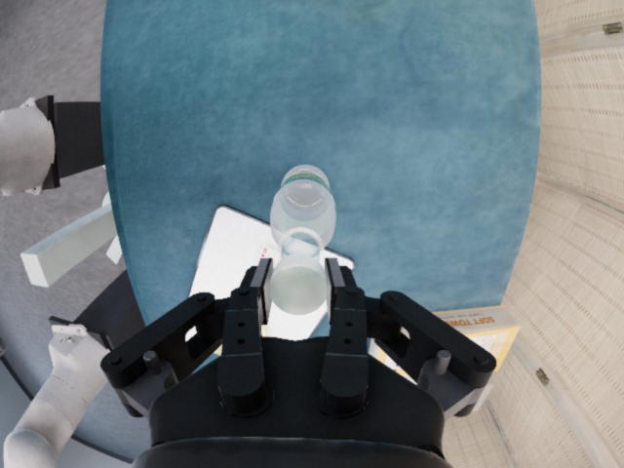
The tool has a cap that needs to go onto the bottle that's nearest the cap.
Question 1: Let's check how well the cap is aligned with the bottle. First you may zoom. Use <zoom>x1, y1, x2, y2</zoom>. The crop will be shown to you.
<zoom>230, 210, 330, 310</zoom>
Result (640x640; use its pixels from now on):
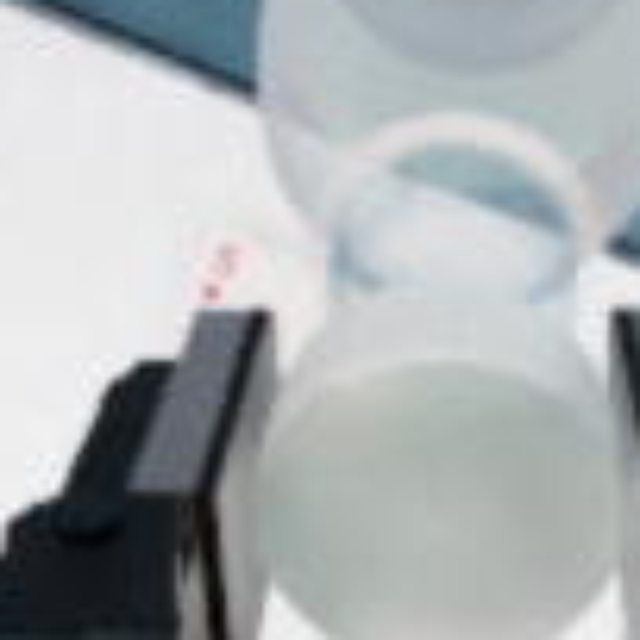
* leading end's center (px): x=444, y=433
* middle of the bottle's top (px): x=449, y=327
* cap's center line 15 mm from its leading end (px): x=439, y=516
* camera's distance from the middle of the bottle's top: 17.3 cm
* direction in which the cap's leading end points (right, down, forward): [-0.02, -0.32, 0.95]
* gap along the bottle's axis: 13.9 mm
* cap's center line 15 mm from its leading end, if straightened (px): x=438, y=525
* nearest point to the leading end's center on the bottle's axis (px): x=444, y=398
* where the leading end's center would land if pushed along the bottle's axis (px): x=448, y=360
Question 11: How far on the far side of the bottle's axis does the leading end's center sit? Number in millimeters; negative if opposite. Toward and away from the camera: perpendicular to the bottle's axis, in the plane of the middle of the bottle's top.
3.7
